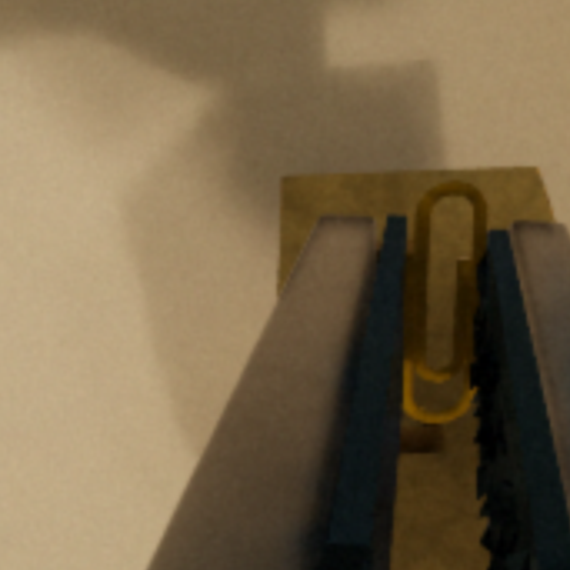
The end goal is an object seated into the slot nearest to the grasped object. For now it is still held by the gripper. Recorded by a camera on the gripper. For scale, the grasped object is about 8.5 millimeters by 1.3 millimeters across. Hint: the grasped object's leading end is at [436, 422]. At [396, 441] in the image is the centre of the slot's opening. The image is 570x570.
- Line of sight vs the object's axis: 48.2 deg
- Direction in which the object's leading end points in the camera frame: [-0.02, 0.88, 0.47]
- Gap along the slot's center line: 3 mm
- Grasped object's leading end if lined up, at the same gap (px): [397, 426]
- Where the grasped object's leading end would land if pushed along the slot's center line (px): [435, 436]
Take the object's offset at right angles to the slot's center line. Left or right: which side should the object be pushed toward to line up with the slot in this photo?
left
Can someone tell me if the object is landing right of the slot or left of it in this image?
It's landing right of it.
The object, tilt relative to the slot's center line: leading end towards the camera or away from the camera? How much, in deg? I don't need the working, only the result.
Towards, 11.4 deg
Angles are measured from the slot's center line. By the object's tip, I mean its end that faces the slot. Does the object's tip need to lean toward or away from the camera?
It needs to lean away from the camera.
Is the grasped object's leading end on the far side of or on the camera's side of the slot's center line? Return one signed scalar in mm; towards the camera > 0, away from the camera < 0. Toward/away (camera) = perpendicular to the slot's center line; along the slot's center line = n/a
-1
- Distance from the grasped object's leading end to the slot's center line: 4 mm
